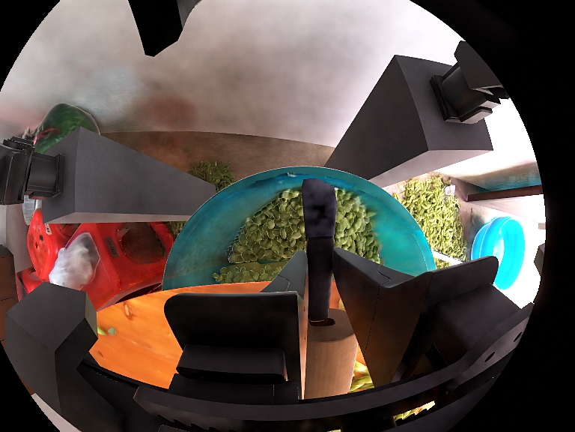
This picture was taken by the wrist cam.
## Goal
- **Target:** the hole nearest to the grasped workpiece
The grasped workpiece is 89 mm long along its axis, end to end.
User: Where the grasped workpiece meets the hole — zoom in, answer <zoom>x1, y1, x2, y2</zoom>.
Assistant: <zoom>260, 230, 380, 350</zoom>
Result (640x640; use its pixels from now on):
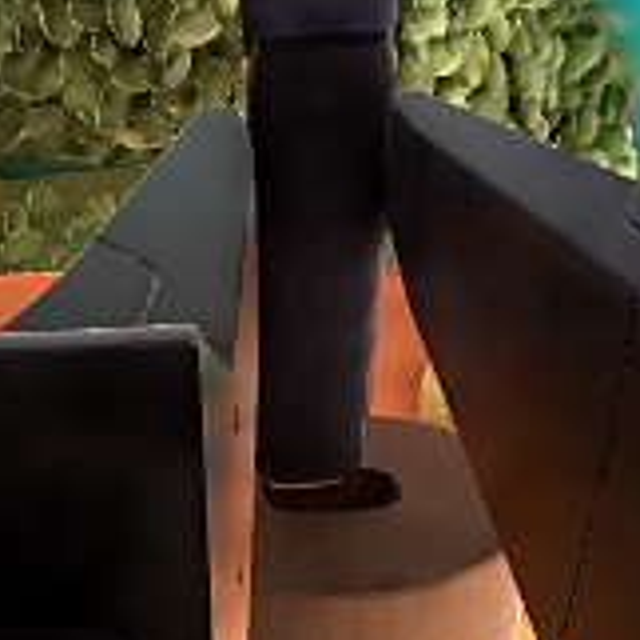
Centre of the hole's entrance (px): (331, 490)
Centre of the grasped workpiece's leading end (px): (305, 473)
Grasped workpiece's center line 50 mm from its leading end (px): (320, 134)
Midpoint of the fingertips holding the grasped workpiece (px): (303, 152)
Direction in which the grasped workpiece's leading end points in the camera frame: [0.05, 0.91, 0.40]
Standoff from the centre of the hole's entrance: 2.5 mm
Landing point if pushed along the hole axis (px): (304, 491)

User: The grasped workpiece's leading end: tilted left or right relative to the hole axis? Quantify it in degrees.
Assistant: Left, 0.8°

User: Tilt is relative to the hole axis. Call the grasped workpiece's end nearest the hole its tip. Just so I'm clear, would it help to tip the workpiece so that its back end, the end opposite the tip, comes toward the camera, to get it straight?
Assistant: No

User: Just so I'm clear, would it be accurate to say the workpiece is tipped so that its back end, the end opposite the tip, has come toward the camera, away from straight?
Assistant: Yes
